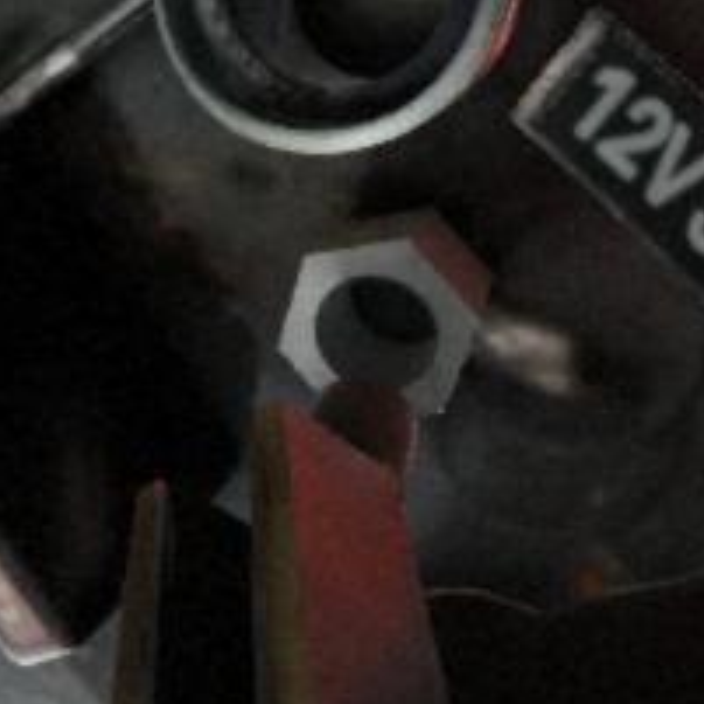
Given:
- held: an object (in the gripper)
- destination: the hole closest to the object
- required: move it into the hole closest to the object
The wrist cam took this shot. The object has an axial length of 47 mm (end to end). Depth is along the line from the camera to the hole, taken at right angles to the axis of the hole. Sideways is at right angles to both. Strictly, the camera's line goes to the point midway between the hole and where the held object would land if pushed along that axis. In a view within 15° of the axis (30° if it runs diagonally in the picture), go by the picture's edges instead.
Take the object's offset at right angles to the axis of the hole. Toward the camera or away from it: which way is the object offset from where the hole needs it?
Away
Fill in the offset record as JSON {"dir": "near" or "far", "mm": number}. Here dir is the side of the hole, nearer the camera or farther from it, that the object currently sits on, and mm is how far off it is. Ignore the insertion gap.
{"dir": "far", "mm": 11}
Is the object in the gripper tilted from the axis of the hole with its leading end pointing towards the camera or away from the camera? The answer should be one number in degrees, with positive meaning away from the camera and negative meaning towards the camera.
-3
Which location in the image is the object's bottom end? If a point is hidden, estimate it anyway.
(363, 423)
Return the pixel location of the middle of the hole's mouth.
(375, 335)
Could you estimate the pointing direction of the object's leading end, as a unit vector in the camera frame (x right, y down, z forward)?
[0.24, -0.27, 0.93]
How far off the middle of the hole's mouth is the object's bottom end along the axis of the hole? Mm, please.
13 mm
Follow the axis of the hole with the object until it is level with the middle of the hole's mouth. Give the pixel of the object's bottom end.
(379, 395)
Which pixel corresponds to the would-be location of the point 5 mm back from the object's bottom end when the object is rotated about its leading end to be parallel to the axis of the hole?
(357, 435)
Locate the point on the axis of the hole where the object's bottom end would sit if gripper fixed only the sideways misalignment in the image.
(359, 358)
